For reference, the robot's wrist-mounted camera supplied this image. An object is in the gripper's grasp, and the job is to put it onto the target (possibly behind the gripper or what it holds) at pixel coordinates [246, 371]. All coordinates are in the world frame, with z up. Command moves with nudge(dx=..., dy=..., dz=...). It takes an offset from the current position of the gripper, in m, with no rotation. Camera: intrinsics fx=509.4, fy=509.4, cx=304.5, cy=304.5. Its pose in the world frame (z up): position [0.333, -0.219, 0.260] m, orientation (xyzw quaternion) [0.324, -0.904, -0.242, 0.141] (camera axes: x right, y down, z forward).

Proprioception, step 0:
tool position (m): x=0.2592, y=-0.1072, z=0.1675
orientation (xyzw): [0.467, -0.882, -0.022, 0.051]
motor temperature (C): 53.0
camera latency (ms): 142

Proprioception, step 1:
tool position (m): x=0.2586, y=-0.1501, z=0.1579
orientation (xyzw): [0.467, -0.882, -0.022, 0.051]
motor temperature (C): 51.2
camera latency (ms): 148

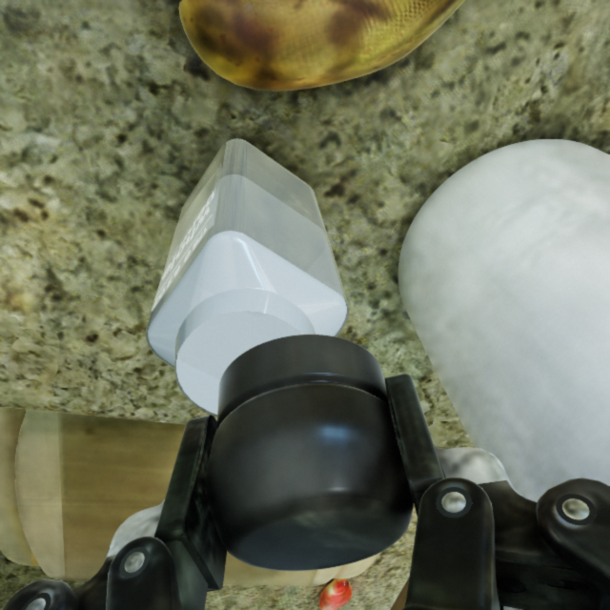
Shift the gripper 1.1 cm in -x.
nudge(dx=-0.0110, dy=0.0000, dz=0.0000)
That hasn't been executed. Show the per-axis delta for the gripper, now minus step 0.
x=-0.0006, y=-0.0429, z=-0.0096
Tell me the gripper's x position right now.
0.2586
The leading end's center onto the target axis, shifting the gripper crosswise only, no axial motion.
nudge(dx=0.0127, dy=0.0093, dz=0.0000)
